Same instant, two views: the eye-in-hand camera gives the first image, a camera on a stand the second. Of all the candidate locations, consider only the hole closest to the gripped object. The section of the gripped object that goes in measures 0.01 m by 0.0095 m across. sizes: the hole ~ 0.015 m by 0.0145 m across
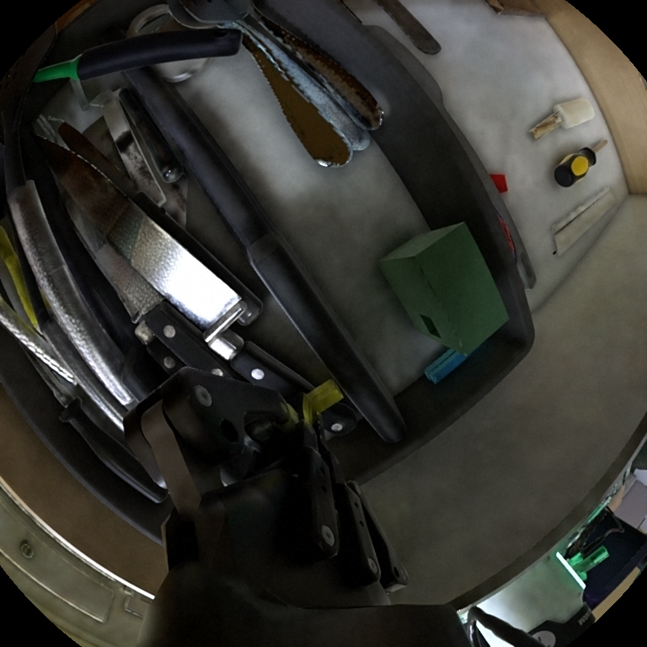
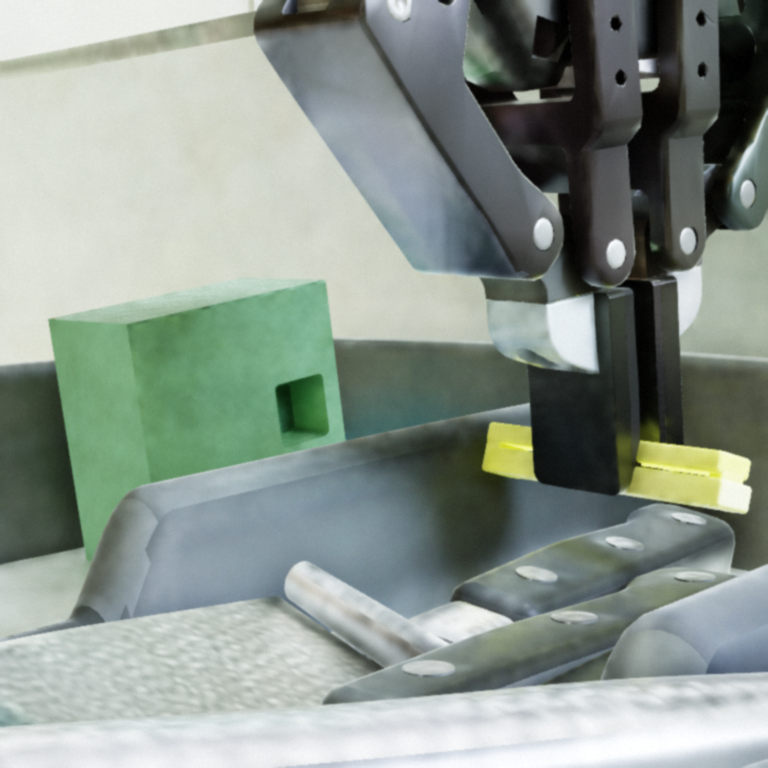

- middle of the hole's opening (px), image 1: (430, 326)
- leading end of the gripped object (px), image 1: (337, 387)
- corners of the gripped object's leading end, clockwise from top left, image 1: (331, 377), (338, 386), (344, 397), (337, 389)
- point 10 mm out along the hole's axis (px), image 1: (416, 336)
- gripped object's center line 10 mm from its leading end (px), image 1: (323, 397)
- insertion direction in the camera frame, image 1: [0.82, -0.57, -0.02]
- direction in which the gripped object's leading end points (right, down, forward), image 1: [0.83, -0.56, -0.03]
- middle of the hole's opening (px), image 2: (302, 410)
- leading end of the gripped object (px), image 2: (499, 449)
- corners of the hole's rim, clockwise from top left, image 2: (274, 385), (322, 372), (329, 434), (282, 448)
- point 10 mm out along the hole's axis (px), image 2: (330, 413)
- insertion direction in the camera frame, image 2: [-0.68, -0.06, 0.73]
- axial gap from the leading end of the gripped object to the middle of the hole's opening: 62.9 mm
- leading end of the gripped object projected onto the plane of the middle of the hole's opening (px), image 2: (302, 424)
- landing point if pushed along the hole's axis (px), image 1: (427, 324)
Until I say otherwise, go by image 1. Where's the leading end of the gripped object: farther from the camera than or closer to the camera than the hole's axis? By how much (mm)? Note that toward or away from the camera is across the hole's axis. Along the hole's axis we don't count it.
2.6 mm farther
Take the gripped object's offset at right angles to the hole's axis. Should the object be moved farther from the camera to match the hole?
No
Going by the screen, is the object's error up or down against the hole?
The error is up on the screen.
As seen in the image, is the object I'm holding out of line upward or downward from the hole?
upward
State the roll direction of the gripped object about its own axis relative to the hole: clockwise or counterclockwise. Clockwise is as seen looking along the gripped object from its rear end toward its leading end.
clockwise
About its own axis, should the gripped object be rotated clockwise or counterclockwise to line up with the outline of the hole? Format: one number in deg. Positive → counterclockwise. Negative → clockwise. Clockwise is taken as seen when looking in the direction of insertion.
24
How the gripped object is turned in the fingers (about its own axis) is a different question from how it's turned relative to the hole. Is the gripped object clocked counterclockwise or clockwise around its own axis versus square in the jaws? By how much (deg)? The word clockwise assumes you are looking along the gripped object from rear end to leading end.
23° clockwise
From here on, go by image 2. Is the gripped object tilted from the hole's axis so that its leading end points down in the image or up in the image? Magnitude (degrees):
0°
